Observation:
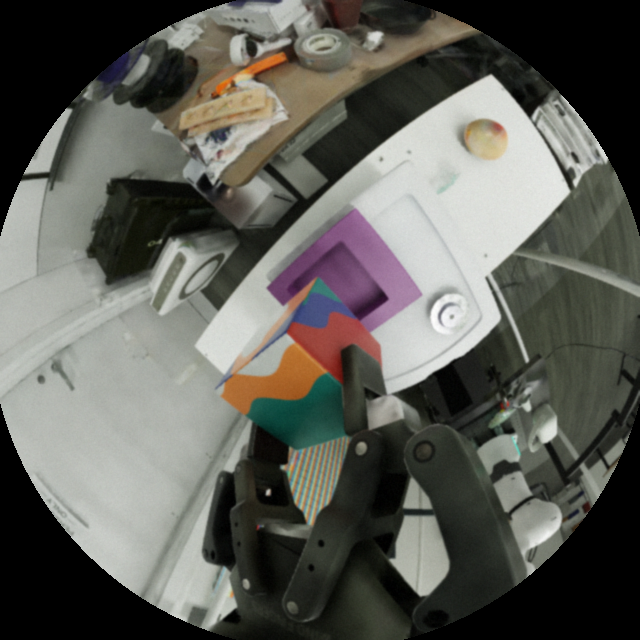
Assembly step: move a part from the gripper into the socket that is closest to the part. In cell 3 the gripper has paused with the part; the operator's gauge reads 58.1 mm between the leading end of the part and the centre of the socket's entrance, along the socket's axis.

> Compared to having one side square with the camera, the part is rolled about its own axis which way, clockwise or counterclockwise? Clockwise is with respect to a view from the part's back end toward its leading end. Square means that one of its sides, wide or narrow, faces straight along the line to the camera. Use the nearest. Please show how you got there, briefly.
Across its leading end, its midline runs from (283, 305) to (346, 366)
Square to the camera, that would run from (273, 322) to (359, 351)
So it's rolled about 31° clockwise
Answer: Clockwise
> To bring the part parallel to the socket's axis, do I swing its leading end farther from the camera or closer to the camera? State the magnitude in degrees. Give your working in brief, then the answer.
If it were straight, the part would be seen about 30° from end-on
It's seen about 36° from end-on
Its back end leans 36 - 30 = 6° farther from the camera, so its leading end points closer to the camera
Answer: Farther, 6 degrees
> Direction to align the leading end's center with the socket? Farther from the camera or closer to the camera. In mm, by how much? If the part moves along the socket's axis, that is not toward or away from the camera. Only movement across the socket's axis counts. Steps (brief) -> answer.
Leading end at (316, 337), socket at (336, 293)
Gap along the axis ≈ 58.1 mm
Pushed straight in, it lands at (327, 304)
Its miss has a component of 13.6 px farther from the camera
Scale that way ≈ 1.12 px/mm
Offset = 13.6 / 1.12 = 12.1 mm
Answer: Closer, 12.1 mm
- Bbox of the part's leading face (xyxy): [256, 275, 381, 383]
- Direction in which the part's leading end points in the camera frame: [0.17, -0.49, 0.86]
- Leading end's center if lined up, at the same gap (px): (328, 322)
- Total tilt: 5 degrees
